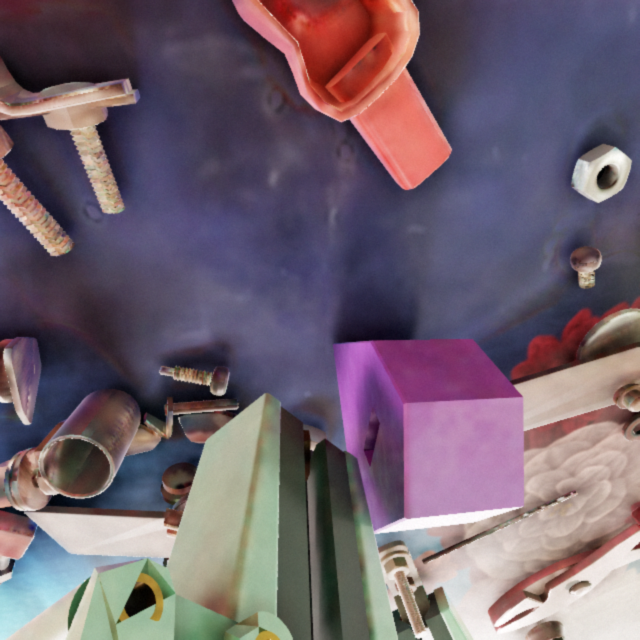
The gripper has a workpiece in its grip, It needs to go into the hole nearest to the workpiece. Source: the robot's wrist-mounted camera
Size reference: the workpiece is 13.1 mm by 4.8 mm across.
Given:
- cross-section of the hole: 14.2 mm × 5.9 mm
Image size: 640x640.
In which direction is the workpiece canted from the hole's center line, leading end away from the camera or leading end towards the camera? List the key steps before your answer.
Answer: If it were straight, the workpiece would be seen about 79° from end-on
It's seen about 85° from end-on
Its tail end leans 85 - 79 = 6° away from the camera, so its leading end points towards the camera
=> Towards
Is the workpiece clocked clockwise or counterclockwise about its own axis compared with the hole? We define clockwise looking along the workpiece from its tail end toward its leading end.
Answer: Counterclockwise
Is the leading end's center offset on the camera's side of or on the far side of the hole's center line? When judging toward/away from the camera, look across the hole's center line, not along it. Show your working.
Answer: Leading end at [309, 455], hole at [371, 437]
Gap along the axis ≈ 13.8 mm
Pushed straight in, it lands at [362, 452]
Its miss has a component of 10.4 px away from the camera
Scale that way ≈ 1.25 px/mm
Offset = 10.4 / 1.25 = 8.3 mm
=> Far side
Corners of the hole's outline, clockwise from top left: [372, 406], [379, 423], [370, 467], [363, 450]
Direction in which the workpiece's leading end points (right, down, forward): [0.99, -0.03, 0.13]
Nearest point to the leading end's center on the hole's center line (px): [315, 441]
